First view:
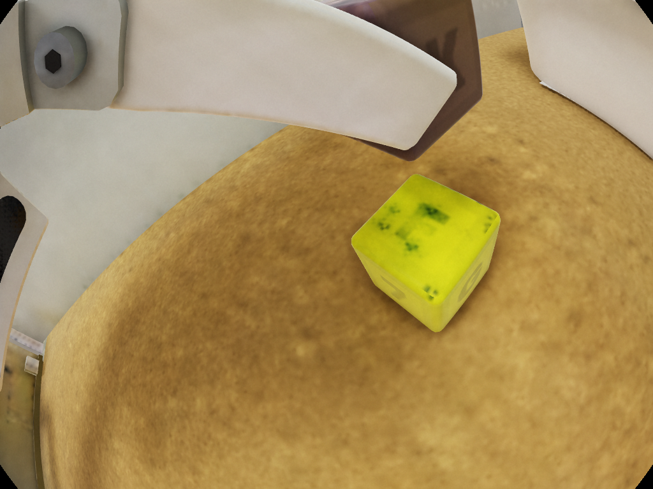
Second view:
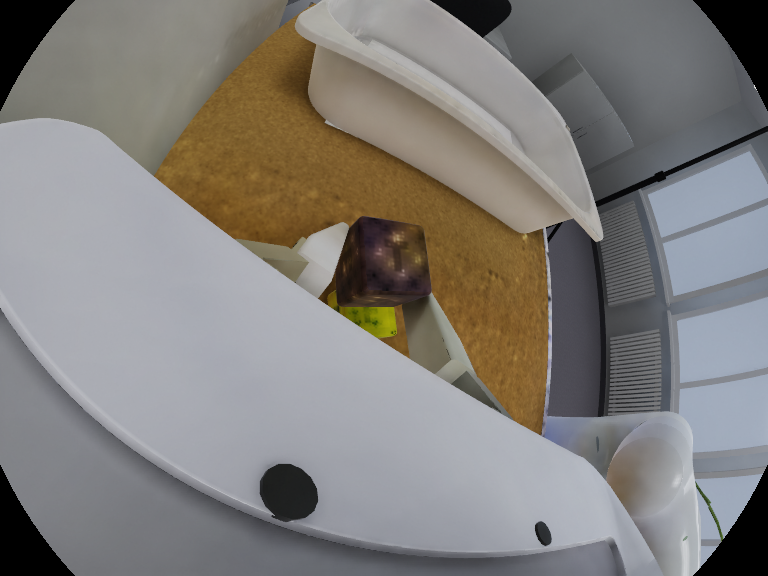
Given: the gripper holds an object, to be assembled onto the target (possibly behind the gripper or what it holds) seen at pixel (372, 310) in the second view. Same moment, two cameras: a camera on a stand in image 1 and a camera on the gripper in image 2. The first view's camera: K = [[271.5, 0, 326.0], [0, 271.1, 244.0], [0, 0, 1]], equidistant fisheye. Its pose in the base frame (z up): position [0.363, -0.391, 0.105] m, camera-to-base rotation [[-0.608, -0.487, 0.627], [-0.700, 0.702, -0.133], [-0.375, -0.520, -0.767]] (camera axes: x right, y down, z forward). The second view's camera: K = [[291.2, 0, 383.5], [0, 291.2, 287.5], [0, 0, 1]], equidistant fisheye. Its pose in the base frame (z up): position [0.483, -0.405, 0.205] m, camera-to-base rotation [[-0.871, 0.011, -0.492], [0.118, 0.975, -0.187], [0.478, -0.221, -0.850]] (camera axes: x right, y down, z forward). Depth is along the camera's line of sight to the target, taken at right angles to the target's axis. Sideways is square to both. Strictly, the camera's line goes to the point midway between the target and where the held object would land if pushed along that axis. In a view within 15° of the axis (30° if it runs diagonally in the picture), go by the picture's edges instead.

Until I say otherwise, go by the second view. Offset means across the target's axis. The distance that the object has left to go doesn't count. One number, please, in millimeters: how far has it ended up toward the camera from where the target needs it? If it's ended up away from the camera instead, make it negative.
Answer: +8.7 mm
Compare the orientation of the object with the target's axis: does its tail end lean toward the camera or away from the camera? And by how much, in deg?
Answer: 0 degrees
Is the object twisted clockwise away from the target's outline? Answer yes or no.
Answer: Yes
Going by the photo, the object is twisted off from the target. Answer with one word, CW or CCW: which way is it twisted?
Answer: CW
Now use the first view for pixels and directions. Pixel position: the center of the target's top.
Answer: (425, 225)
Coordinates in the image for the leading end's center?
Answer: (402, 112)
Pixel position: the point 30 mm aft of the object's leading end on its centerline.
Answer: (372, 15)
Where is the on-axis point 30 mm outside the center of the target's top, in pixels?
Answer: (410, 147)
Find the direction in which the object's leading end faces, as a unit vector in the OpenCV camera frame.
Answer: [0.37, 0.52, 0.77]
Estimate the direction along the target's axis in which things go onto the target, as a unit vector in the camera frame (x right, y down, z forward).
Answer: [0.38, 0.52, 0.77]
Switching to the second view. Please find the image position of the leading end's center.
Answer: (364, 275)
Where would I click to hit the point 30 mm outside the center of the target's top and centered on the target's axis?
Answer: (395, 301)
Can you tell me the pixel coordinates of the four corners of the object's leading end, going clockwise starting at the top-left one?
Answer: (333, 242), (389, 248), (394, 307), (335, 307)
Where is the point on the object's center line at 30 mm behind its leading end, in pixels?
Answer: (391, 259)
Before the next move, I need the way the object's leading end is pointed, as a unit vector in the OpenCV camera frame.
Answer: [-0.48, 0.22, 0.85]
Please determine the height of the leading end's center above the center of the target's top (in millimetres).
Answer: 26.0 mm
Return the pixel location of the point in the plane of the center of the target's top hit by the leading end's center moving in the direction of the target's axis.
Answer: (347, 286)
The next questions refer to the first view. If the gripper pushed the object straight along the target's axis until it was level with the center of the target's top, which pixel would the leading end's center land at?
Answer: (416, 174)
